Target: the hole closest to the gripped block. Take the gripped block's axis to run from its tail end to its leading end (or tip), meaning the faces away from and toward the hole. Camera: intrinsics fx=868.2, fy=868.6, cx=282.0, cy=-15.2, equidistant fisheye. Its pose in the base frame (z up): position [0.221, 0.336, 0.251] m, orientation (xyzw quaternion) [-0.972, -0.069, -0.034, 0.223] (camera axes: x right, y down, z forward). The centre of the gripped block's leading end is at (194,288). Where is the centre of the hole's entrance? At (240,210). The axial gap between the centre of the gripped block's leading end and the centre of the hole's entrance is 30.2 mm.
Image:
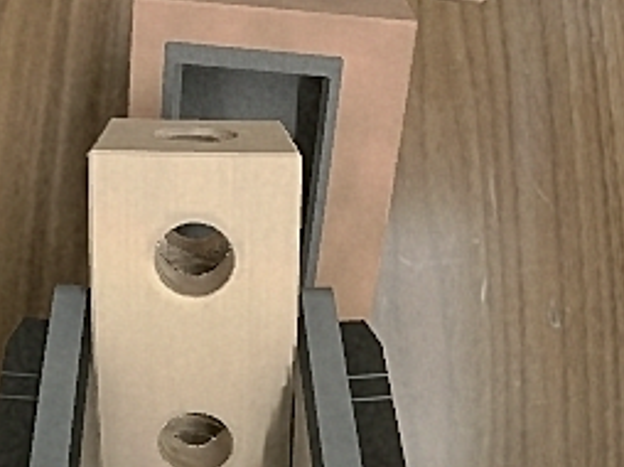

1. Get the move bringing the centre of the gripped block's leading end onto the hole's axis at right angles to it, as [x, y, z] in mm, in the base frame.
[6.7, 0.6, 0.5]
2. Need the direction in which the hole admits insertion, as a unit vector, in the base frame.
[0.00, 0.64, -0.77]
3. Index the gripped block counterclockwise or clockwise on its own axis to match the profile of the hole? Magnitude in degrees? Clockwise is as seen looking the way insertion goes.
Clockwise, 3°
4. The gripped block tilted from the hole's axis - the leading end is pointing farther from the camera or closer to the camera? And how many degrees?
Farther, 14°
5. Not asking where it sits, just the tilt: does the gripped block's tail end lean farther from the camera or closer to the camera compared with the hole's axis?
Closer
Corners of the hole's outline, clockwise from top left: (174,62), (330,76), (298,334), (161,322)
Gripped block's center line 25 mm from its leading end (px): (194,344)
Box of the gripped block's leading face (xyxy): [109, 117, 282, 436]
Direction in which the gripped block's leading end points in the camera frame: [-0.10, 0.00, 1.00]
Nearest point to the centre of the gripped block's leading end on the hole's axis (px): (232,290)
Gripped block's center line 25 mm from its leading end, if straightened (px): (180,376)
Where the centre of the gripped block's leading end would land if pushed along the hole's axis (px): (207,208)
